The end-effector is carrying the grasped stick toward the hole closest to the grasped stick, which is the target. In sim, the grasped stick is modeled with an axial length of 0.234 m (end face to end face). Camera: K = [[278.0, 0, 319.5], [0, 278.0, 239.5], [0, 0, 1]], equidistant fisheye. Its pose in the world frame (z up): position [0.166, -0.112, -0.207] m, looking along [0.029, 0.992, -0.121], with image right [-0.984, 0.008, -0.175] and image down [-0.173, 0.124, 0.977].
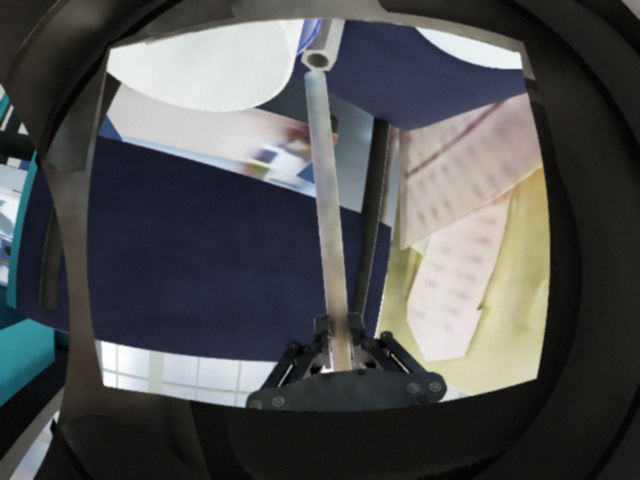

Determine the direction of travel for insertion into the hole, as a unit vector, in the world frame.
[0.00, 0.00, -1.00]
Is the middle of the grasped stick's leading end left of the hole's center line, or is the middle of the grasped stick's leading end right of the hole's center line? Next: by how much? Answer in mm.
right, 0.3 mm
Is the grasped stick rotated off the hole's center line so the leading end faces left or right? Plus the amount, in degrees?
left, 17°
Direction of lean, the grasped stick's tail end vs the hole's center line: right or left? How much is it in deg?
right, 17°
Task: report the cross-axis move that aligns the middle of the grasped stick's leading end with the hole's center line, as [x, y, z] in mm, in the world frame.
[0.2, -0.6, 0.0]
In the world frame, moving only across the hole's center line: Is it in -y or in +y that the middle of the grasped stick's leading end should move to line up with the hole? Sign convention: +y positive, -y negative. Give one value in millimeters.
-0.6
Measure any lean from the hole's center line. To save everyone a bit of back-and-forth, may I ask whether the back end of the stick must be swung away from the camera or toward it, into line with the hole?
Toward
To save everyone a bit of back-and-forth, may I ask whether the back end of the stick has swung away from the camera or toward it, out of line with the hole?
Away
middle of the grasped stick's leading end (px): (314, 74)
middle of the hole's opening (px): (317, 60)
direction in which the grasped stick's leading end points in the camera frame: [-0.09, -0.99, -0.11]
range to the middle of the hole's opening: 19.4 cm
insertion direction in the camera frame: [0.18, -0.98, 0.12]
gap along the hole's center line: 12.7 mm
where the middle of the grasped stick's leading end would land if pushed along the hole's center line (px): (318, 61)
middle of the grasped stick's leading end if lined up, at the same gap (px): (314, 74)
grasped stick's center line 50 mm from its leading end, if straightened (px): (298, 140)
